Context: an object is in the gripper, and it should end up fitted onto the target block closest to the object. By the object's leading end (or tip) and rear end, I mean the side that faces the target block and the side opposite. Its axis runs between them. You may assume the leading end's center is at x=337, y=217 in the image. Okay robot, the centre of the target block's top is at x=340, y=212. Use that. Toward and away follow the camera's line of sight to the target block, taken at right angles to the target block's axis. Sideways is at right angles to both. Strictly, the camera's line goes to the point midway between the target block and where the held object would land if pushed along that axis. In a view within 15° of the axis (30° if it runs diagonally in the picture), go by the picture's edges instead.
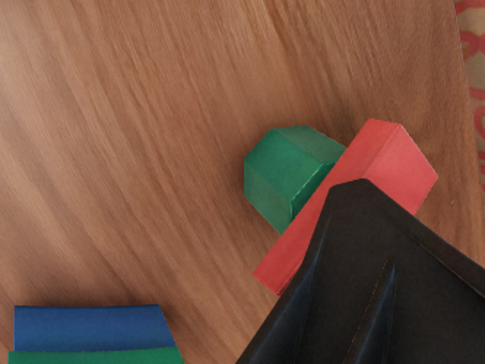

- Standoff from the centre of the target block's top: 6.9 mm
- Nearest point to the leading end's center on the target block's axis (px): x=351, y=221
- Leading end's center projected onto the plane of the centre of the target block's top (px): x=326, y=208
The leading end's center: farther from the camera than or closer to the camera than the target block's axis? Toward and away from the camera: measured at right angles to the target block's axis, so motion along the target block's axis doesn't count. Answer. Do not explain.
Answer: Closer
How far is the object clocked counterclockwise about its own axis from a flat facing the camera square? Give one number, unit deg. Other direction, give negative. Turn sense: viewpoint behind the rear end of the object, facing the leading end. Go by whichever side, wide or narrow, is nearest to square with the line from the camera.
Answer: -13
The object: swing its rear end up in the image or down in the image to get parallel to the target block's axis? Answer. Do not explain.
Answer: Down
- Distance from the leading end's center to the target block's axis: 6.2 mm
